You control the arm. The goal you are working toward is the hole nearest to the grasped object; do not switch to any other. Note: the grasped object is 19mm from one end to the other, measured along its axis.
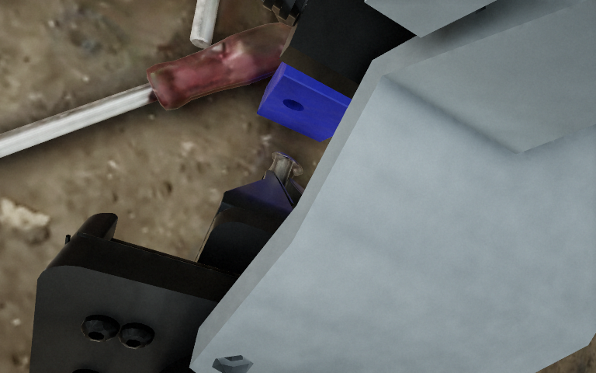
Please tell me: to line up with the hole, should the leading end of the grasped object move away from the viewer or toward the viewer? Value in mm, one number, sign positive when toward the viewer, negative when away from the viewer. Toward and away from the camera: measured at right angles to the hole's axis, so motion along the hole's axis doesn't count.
4
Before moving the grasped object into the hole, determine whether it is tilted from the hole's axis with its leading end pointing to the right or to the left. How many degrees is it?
0.6 degrees right
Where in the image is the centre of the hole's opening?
(293, 105)
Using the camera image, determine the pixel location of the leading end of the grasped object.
(284, 158)
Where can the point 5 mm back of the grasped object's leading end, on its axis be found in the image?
(281, 167)
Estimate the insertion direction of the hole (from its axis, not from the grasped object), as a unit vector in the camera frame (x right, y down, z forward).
[0.32, -0.94, 0.15]
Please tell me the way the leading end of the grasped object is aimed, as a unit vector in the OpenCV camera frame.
[0.32, -0.93, 0.16]
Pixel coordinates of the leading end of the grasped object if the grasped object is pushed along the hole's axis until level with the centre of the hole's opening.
(301, 111)
